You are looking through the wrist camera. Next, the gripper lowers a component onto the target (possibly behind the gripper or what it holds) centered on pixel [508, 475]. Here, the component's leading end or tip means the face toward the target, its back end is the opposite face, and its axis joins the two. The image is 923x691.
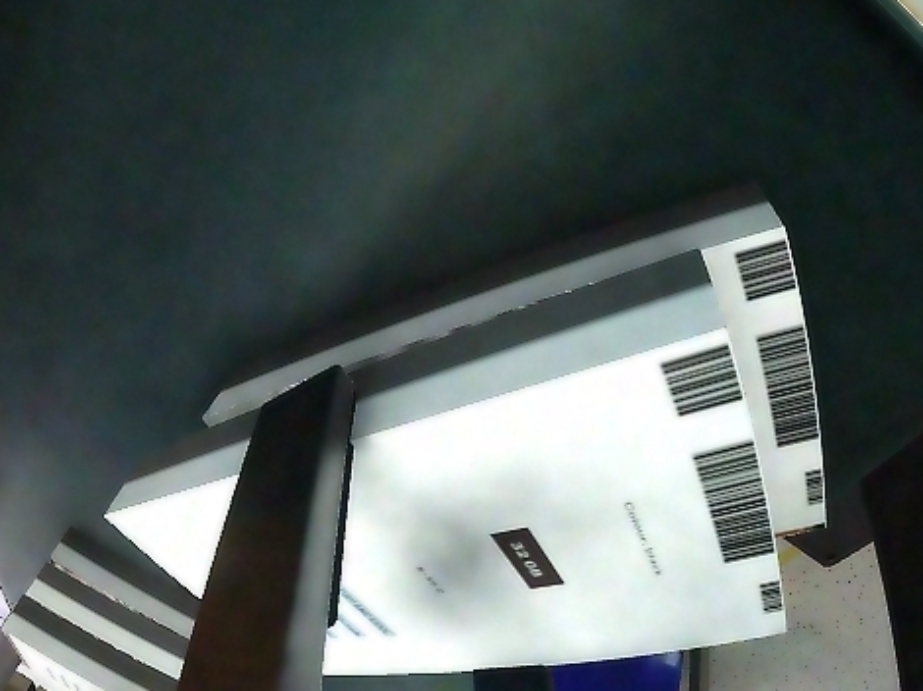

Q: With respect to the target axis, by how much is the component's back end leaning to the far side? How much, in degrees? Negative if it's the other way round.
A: 0
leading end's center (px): (439, 505)
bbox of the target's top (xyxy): [198, 225, 827, 593]
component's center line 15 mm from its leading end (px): (427, 553)
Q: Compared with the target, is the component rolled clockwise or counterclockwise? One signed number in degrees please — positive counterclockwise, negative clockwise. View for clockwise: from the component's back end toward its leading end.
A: 1
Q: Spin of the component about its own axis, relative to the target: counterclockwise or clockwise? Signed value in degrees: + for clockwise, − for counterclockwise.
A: -1
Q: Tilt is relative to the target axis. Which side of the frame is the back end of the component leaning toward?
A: Right
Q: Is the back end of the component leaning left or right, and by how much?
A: Right, 2°
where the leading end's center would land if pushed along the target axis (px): (448, 477)
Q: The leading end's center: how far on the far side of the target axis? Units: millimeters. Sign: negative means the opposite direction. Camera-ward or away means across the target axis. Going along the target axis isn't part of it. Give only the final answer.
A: 6.2
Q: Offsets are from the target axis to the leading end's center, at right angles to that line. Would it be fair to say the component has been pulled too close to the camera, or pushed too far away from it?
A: pushed
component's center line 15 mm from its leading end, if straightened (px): (425, 553)
